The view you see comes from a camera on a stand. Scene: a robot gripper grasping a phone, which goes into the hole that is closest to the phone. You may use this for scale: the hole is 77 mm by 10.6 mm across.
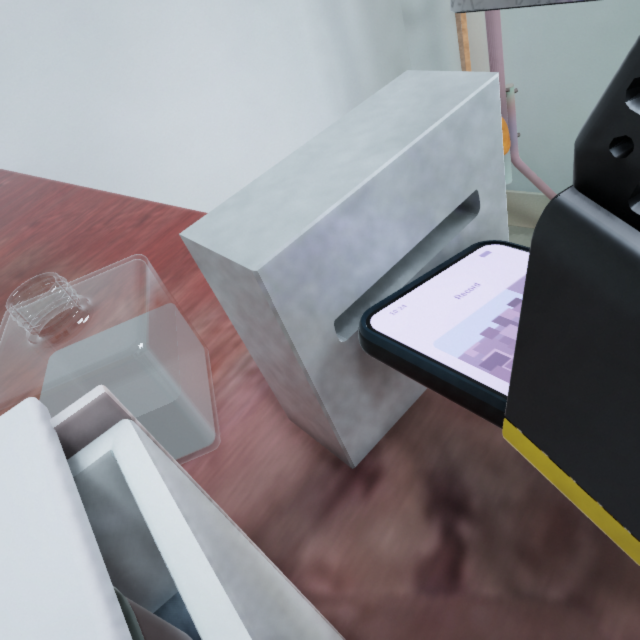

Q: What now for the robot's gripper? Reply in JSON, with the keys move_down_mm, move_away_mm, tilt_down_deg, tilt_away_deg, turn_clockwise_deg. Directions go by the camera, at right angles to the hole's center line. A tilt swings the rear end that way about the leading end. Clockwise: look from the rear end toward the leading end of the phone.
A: {"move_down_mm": -6.1, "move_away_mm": -6.9, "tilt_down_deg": 0, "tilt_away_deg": 0, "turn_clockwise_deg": -14}
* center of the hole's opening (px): (413, 261)
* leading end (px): (422, 284)
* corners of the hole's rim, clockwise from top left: (331, 322), (478, 187), (480, 212), (341, 345)
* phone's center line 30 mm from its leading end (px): (499, 313)
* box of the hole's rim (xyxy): [331, 187, 480, 345]
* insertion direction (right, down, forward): [-0.66, -0.35, 0.67]
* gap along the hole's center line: 1.9 mm
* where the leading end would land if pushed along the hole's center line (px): (418, 282)
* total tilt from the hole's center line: 0 degrees
